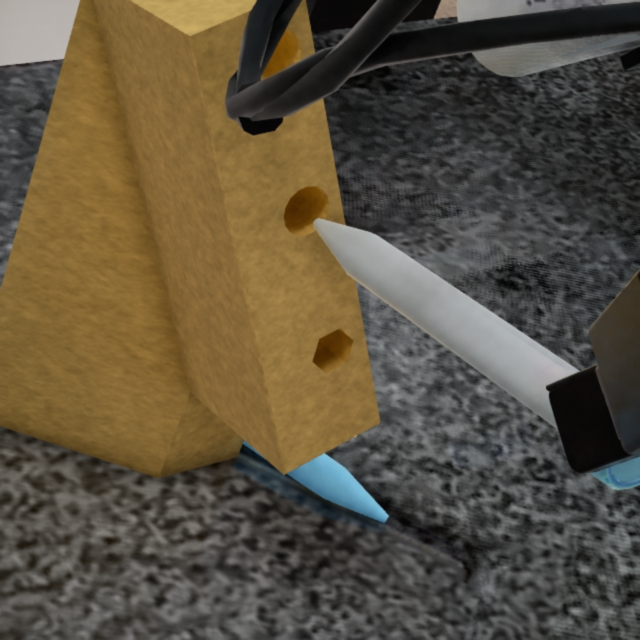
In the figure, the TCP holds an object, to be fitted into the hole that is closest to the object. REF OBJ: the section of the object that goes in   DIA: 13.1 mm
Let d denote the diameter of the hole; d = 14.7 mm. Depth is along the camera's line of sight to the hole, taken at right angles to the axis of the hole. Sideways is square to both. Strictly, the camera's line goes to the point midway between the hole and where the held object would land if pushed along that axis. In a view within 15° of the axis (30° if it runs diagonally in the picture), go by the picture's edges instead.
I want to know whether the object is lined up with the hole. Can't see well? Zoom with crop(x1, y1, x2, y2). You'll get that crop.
crop(270, 150, 450, 330)
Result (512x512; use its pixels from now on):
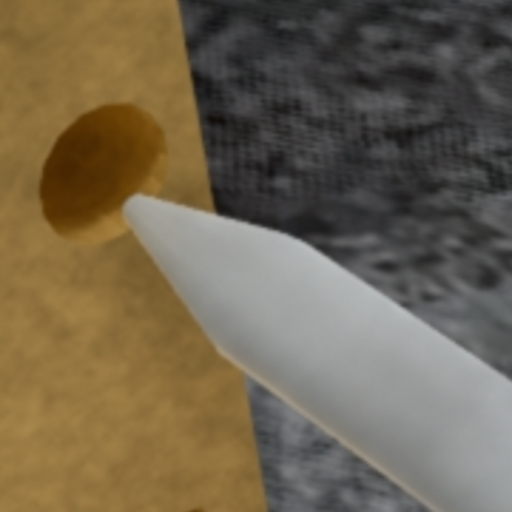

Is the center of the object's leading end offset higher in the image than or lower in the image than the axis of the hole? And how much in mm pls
lower, 1 mm

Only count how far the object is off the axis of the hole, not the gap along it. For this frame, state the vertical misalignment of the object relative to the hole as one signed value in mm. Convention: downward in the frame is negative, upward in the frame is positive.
-1 mm

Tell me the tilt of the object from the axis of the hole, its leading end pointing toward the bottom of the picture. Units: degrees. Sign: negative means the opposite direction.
-1

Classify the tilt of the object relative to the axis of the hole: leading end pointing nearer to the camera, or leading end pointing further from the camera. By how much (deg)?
nearer, 1 deg

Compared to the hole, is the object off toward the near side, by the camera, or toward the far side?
Toward the far side, 2 mm.

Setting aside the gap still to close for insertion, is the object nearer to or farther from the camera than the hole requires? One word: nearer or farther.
farther
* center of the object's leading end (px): (134, 208)
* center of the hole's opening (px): (104, 174)
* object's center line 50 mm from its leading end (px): (436, 420)
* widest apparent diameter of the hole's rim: 153 px
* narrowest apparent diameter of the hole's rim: 115 px
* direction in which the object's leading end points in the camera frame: [-0.55, -0.42, 0.72]
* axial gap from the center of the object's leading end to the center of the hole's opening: 5 mm
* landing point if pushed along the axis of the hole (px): (110, 191)
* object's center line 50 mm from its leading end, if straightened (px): (432, 411)
